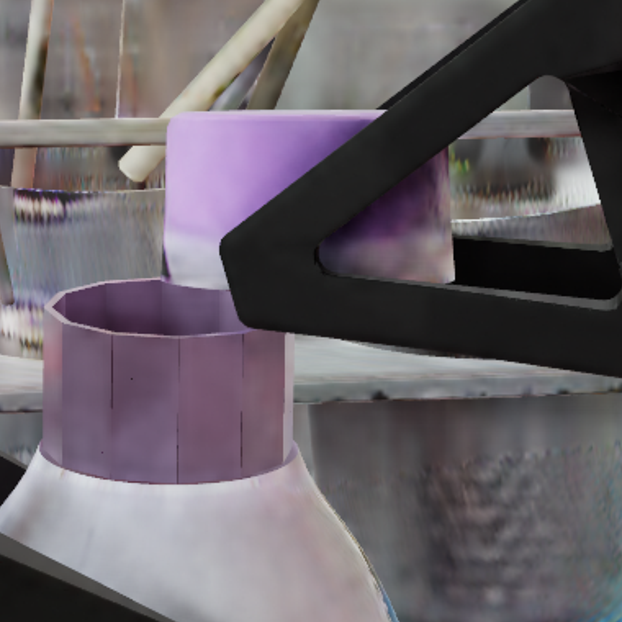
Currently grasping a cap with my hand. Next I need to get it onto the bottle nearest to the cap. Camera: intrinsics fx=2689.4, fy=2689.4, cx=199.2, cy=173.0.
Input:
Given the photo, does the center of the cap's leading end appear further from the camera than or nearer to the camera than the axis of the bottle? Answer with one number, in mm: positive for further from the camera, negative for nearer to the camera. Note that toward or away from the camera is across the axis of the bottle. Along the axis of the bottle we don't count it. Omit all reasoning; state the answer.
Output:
-6.9
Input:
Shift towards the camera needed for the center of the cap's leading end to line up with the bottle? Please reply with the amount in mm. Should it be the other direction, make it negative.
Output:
-6.9
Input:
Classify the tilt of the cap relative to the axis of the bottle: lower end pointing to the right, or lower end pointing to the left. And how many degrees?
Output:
1.0 degrees right
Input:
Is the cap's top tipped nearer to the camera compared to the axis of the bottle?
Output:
no
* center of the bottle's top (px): (170, 305)
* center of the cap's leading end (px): (307, 281)
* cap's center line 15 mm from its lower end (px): (307, 191)
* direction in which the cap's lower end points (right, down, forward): [0.00, 1.00, 0.04]
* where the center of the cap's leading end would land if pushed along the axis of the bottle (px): (306, 317)
